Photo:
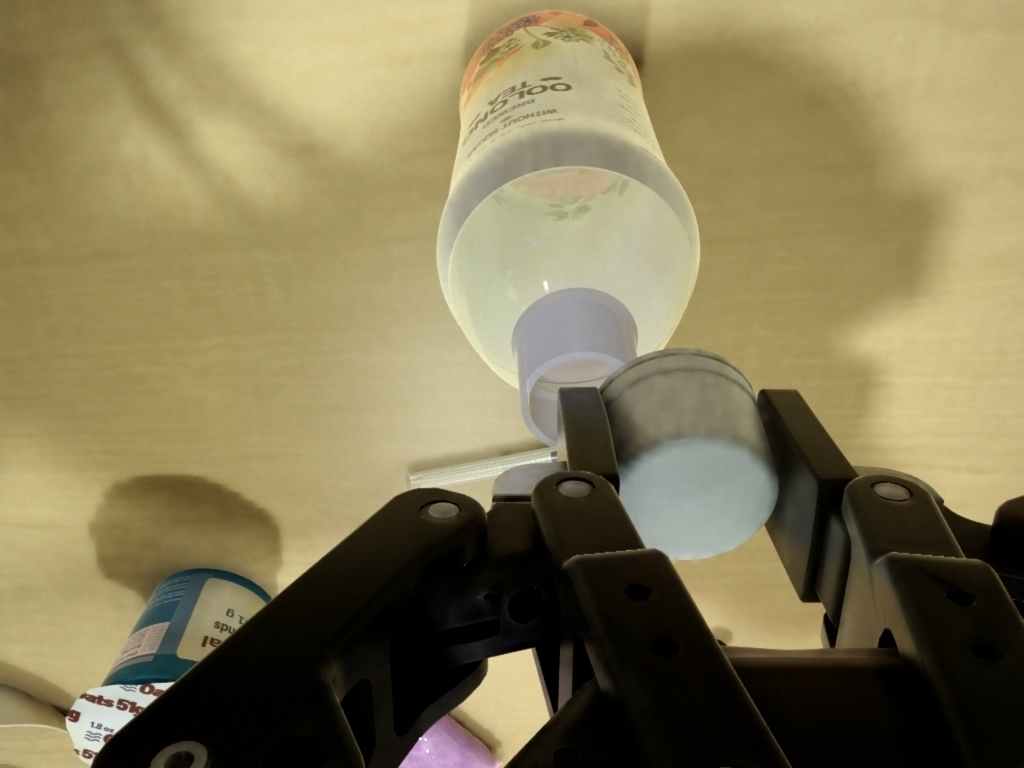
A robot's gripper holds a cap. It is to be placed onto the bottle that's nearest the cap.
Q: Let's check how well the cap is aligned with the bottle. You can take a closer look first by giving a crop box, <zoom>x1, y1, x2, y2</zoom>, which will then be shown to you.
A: <zoom>450, 160, 870, 580</zoom>
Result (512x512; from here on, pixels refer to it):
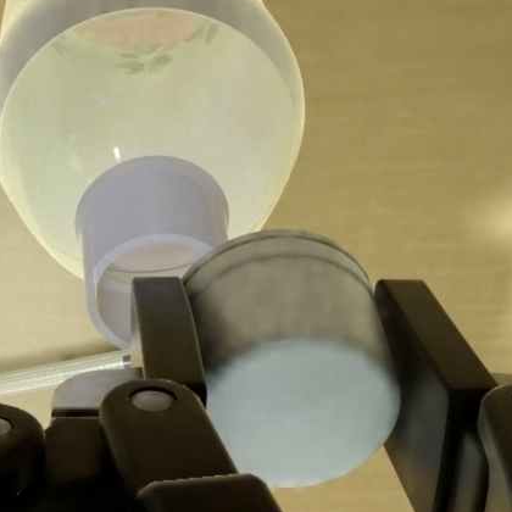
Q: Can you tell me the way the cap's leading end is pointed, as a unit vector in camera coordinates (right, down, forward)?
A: [0.01, -0.58, 0.82]
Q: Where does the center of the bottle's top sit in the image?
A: (162, 298)
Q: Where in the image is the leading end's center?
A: (269, 310)
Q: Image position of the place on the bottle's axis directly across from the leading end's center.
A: (164, 322)
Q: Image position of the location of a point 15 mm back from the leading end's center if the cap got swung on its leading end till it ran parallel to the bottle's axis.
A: (284, 372)
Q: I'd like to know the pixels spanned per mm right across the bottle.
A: 6.2
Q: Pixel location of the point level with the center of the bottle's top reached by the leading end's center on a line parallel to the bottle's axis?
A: (263, 286)
